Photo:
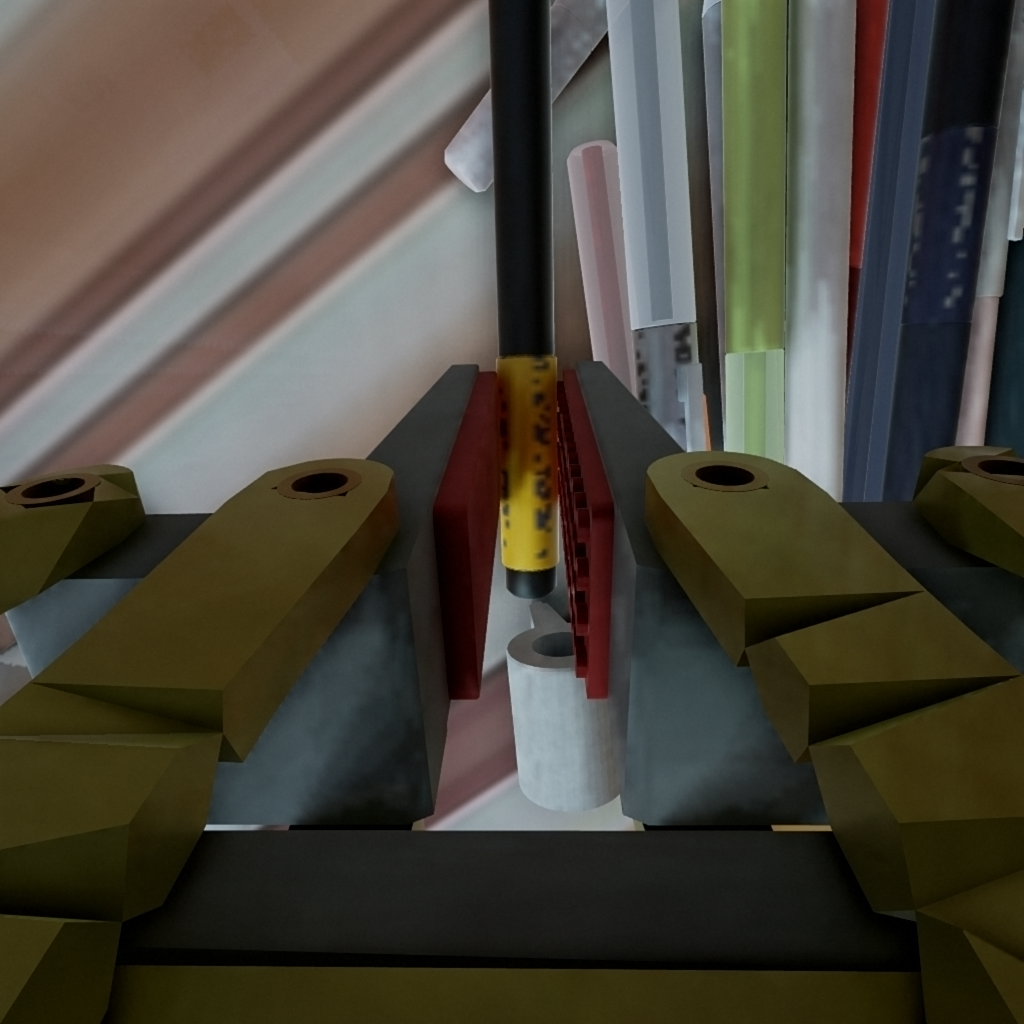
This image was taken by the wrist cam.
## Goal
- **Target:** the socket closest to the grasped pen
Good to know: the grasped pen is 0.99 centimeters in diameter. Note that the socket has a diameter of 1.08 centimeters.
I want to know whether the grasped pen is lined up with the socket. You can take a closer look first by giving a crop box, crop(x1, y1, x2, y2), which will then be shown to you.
crop(350, 340, 740, 730)
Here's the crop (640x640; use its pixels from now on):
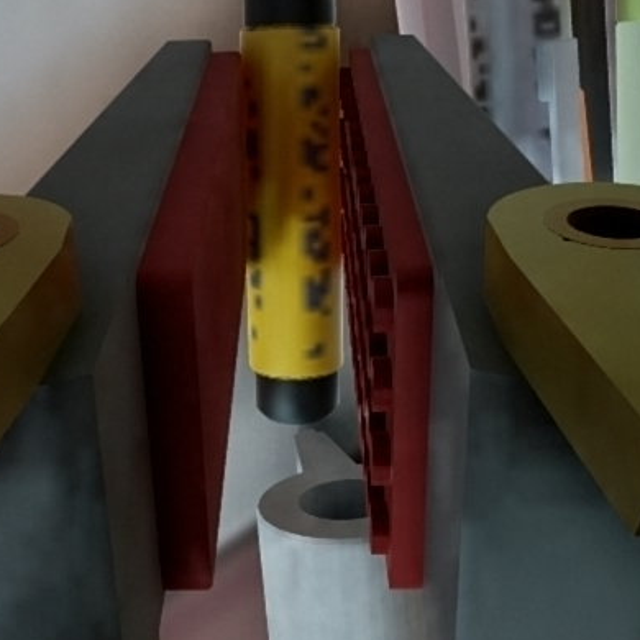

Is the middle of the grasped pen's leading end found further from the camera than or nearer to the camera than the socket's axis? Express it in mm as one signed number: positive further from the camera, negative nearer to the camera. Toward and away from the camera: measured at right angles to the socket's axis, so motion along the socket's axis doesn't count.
0.7

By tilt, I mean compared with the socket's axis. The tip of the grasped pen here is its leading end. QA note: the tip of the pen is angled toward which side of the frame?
Left

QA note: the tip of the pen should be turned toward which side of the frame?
Right
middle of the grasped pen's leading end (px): (297, 414)
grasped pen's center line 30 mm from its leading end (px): (291, 133)
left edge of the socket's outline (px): (297, 502)
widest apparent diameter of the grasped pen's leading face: 84 px
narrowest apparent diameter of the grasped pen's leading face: 27 px
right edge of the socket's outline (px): (397, 494)
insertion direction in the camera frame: [0.09, 0.97, 0.20]
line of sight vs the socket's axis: 66.4 deg
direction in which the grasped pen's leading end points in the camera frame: [0.03, 0.98, 0.21]
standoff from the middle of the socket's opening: 9.9 mm
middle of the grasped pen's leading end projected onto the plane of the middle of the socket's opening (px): (305, 499)
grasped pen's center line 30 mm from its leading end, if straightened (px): (272, 134)
